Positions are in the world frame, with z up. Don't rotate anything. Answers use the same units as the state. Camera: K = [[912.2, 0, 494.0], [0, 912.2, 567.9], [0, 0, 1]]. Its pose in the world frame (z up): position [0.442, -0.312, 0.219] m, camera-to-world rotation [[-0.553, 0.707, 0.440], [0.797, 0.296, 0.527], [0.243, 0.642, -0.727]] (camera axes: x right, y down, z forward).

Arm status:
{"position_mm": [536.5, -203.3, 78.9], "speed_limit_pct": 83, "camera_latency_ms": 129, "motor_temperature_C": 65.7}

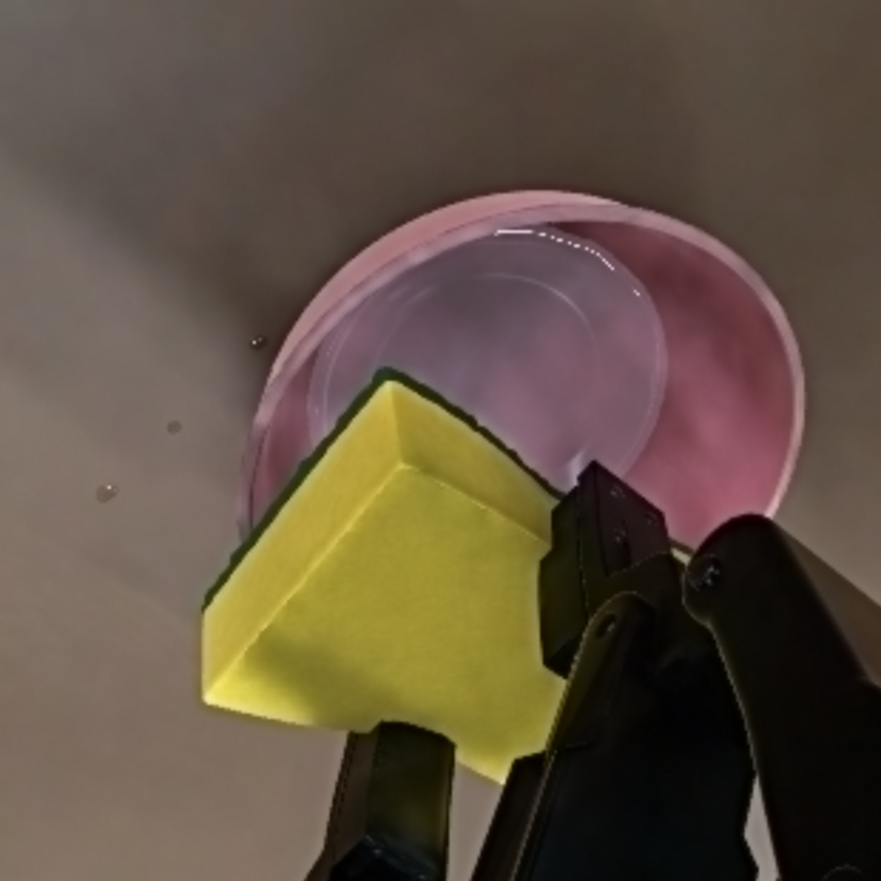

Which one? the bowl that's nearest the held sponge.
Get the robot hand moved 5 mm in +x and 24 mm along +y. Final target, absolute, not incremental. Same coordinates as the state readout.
[541.5, -179.3, 78.9]
